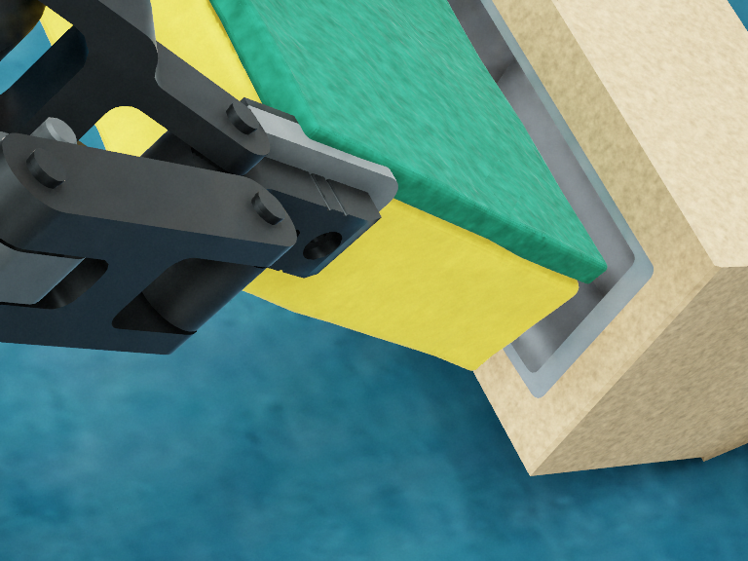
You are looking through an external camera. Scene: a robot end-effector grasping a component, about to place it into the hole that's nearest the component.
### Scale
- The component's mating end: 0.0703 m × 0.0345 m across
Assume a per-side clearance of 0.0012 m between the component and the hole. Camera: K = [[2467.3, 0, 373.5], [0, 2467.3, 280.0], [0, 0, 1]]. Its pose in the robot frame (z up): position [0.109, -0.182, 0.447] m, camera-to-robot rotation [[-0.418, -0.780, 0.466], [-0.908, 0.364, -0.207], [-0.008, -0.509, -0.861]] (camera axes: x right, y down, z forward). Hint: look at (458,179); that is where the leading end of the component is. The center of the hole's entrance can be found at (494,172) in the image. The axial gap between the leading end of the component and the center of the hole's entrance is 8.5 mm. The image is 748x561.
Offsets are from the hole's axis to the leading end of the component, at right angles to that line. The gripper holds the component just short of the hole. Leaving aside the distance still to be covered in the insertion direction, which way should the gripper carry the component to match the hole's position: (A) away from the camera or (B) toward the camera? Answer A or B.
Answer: B

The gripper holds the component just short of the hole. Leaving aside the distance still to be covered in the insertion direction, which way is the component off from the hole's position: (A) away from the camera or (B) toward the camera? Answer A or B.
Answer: A

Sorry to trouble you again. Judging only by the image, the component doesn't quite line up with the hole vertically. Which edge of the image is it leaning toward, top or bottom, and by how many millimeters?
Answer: Bottom, 1.4 mm

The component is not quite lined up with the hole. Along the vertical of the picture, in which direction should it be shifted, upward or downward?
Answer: Upward

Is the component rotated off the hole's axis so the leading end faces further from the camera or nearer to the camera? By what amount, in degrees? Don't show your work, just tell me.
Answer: Further, 18°

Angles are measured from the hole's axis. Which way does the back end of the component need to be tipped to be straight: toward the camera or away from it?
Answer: The back end needs to be tipped away from the camera.

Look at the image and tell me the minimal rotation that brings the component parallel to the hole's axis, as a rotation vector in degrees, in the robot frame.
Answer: [-23, 0, 0]

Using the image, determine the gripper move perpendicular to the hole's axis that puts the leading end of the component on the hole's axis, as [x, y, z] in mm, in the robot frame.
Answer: [0.5, -0.8, 1.3]

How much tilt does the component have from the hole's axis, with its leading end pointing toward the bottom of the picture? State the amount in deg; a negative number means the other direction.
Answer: 14

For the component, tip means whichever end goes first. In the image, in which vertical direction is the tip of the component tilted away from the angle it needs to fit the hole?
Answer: Down
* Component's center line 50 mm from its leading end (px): (314,110)
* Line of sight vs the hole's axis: 47°
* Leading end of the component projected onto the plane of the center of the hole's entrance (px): (491,179)
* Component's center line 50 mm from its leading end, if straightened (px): (244,180)
